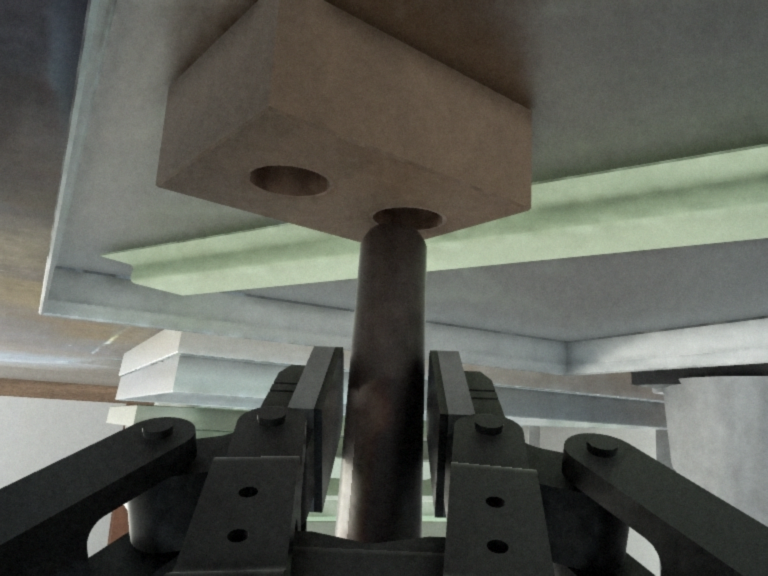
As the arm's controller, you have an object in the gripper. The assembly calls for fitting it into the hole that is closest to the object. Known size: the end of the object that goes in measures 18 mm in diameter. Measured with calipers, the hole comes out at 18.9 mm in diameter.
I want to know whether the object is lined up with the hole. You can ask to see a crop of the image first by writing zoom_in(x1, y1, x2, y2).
zoom_in(260, 170, 580, 490)
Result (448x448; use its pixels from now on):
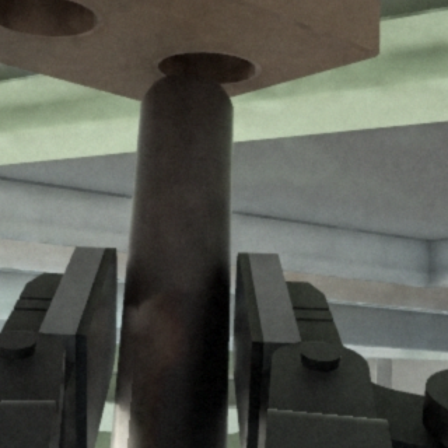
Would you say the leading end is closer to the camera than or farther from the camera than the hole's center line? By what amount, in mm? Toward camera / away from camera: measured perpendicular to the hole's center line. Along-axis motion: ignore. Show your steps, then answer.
Leading end at x=187, y=94, hole at x=207, y=69
Gap along the axis ≈ 4.6 mm
Pushed straight in, it lands at x=188, y=71
Its miss has a component of 3.8 px farther from the camera
Scale that way ≈ 1.63 px/mm
Offset = 3.8 / 1.63 = 2.3 mm
Answer: Farther, 2.3 mm
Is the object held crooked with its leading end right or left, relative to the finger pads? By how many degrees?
Right, 1 degree
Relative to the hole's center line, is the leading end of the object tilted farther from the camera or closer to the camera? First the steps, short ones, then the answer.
If it were straight, the object would be seen about 73° from end-on
It's seen about 58° from end-on
Its rear end leans 73 - 58 = 15° closer to the camera, so its leading end points farther from the camera
Answer: Farther
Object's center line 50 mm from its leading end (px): x=174, y=347
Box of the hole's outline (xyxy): [158, 52, 256, 83]
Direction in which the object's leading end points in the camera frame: [0.05, -0.89, 0.46]
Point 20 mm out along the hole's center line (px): x=202, y=170
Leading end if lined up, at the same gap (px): x=206, y=91
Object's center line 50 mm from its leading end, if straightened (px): x=173, y=358
